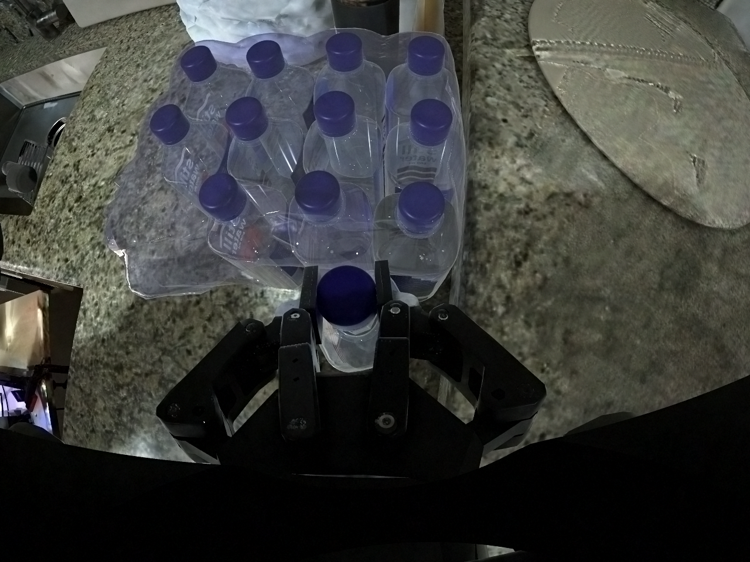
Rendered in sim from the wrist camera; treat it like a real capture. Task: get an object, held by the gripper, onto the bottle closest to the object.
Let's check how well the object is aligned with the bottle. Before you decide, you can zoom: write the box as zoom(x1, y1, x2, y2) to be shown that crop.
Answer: zoom(290, 250, 390, 350)
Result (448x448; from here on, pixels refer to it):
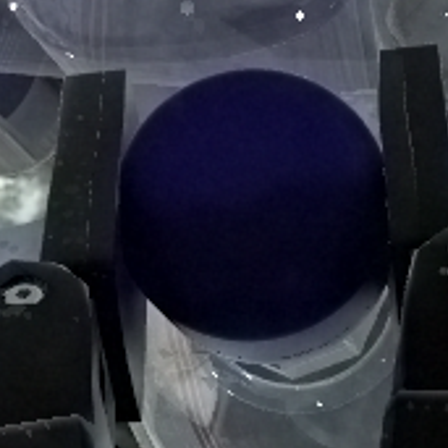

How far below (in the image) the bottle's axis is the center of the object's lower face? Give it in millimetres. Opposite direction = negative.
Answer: -2.2

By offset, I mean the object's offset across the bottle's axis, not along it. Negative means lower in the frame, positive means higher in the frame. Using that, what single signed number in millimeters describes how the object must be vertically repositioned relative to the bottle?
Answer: -2.2 mm

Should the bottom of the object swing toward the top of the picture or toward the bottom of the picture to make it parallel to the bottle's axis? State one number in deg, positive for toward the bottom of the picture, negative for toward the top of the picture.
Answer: -4
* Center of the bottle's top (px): [285, 271]
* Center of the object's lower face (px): [268, 237]
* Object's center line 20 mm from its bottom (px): [247, 195]
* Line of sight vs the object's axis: 14°
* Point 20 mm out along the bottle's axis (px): [269, 247]
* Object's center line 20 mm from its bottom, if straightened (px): [249, 208]
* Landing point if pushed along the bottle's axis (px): [278, 253]
